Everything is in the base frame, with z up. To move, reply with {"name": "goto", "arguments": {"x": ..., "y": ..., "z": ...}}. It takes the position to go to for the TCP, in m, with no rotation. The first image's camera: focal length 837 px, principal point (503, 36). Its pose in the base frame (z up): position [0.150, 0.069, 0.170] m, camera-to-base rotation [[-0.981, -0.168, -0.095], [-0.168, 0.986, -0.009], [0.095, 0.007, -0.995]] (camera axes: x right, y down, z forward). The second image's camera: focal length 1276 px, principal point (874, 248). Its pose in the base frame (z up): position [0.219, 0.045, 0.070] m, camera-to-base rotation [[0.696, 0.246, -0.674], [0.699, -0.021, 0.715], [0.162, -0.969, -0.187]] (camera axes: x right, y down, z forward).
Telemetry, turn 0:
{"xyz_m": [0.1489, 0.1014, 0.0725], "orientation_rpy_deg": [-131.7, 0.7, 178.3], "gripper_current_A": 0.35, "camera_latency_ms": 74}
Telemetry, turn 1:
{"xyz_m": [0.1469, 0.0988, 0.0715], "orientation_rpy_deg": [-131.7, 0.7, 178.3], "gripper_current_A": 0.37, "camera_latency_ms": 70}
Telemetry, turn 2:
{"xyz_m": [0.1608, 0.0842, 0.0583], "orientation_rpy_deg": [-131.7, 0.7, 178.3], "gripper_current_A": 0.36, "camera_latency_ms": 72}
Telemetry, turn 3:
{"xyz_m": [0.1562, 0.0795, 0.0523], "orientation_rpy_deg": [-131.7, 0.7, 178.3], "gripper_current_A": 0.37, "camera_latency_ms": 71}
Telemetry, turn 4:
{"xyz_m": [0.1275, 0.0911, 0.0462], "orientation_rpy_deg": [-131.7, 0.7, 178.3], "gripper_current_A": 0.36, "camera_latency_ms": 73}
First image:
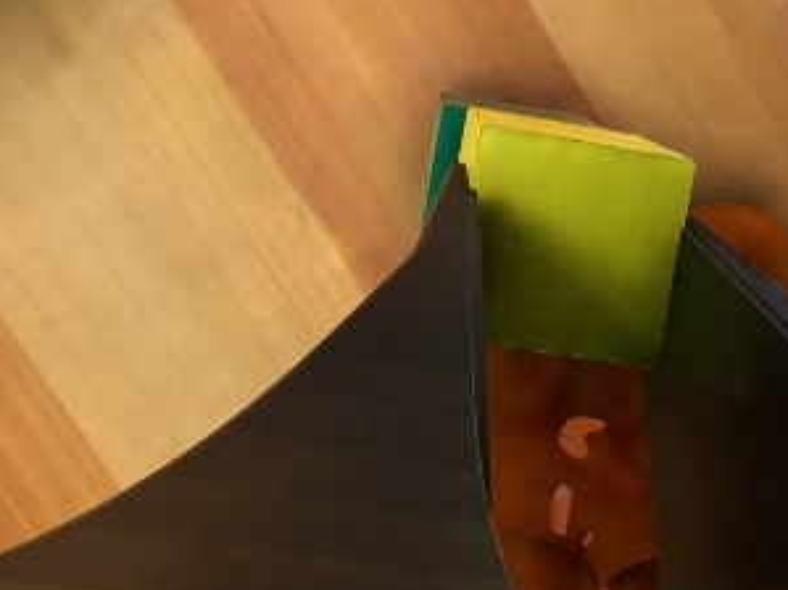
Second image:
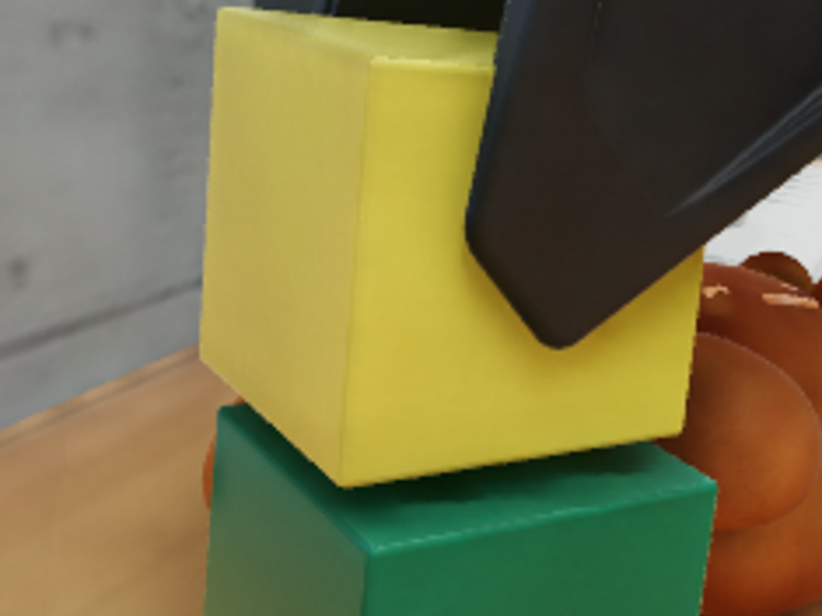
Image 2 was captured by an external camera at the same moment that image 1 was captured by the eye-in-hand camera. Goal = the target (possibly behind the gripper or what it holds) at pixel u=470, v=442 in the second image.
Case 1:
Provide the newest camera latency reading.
73 ms

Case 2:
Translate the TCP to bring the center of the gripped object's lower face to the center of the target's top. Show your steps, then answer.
Now at [0.1275, 0.0911, 0.0462]
Move by [0.0039, 0.0010, -0.0026]
x: 0.1275 + 0.0039 = 0.1314
y: 0.0911 + 0.0010 = 0.0921
z: 0.0462 - 0.0026 = 0.0436
Answer: {"name": "goto", "arguments": {"x": 0.1314, "y": 0.0921, "z": 0.0436}}

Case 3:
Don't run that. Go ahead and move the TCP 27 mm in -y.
{"name": "goto", "arguments": {"x": 0.1275, "y": 0.0641, "z": 0.0462}}
